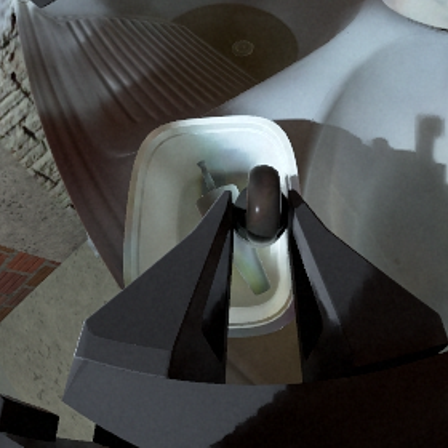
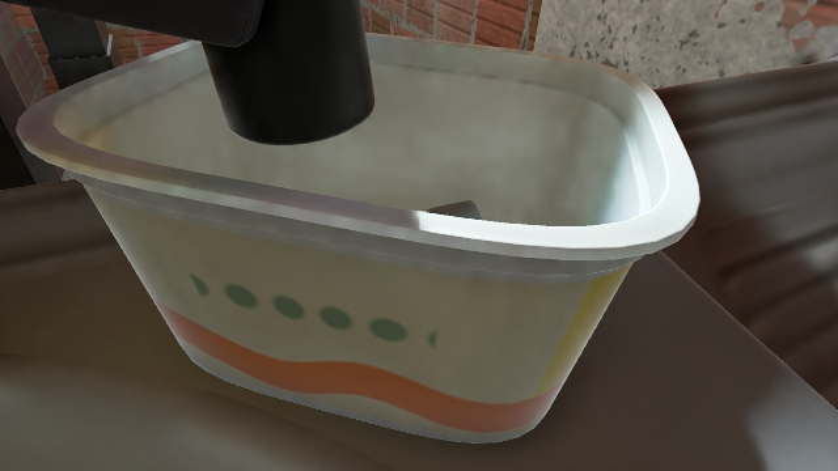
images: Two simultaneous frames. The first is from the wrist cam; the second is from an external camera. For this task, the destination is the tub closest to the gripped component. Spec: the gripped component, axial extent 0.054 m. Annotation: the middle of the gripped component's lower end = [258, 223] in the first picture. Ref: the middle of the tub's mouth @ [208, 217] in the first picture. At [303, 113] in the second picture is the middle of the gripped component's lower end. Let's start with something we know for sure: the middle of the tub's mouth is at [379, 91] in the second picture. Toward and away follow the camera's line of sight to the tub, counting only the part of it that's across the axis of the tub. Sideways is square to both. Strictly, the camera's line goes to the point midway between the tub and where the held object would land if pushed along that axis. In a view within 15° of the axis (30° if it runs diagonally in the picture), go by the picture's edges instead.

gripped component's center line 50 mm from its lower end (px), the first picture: [264, 197]
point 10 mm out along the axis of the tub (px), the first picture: [204, 211]
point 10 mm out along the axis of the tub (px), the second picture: [379, 40]
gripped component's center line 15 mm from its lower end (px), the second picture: [281, 14]
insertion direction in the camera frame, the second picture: [-0.04, 0.80, 0.60]
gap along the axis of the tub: 3.7 mm
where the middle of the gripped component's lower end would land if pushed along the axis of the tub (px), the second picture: [305, 134]
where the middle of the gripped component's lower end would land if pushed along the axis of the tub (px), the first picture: [259, 224]
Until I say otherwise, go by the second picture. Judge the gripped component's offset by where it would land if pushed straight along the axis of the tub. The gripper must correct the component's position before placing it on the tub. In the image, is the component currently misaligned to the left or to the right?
To the left
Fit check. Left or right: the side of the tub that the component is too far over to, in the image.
Left
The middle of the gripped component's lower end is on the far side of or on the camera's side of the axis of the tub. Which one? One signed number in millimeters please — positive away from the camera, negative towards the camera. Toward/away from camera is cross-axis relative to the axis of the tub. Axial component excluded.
-20.3
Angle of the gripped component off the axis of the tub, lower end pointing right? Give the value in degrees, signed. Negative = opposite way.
5
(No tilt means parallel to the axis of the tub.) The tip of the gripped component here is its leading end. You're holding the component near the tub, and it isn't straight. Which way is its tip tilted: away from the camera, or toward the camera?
away
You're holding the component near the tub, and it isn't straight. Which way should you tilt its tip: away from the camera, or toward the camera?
toward
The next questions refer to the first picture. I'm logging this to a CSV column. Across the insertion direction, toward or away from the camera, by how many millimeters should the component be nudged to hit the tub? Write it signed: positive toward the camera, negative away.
-15.0
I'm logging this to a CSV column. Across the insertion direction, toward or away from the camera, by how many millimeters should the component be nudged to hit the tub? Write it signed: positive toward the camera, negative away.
-15.0
